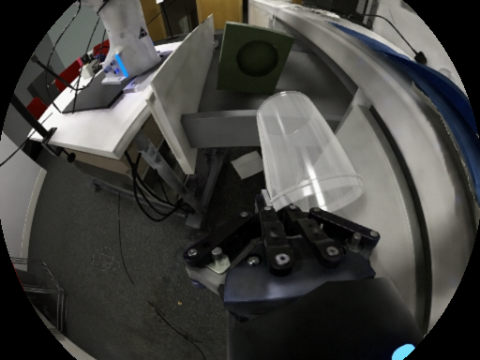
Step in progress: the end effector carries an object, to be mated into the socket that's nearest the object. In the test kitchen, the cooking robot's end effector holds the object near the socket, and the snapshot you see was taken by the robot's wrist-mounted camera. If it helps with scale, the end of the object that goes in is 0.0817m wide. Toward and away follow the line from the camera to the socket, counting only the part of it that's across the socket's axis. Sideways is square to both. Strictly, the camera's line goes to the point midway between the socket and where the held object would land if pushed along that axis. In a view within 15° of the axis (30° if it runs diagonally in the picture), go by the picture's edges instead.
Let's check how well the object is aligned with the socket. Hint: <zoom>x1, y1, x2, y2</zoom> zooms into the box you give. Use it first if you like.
<zoom>90, 20, 340, 270</zoom>
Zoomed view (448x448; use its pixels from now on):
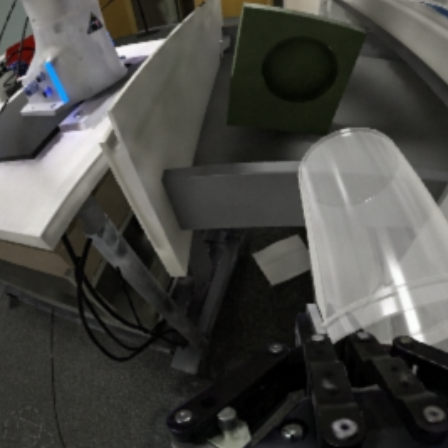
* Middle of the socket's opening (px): (300, 70)
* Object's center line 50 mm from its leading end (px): (370, 220)
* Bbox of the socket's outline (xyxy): [261, 36, 337, 102]
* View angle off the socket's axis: 24 deg

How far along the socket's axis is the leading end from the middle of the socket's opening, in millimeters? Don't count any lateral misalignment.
Unclear from this far: about 146 to 182 mm. A closer look would help.
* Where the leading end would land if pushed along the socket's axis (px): (307, 82)

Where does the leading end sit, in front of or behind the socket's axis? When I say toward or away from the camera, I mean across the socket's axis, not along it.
Behind
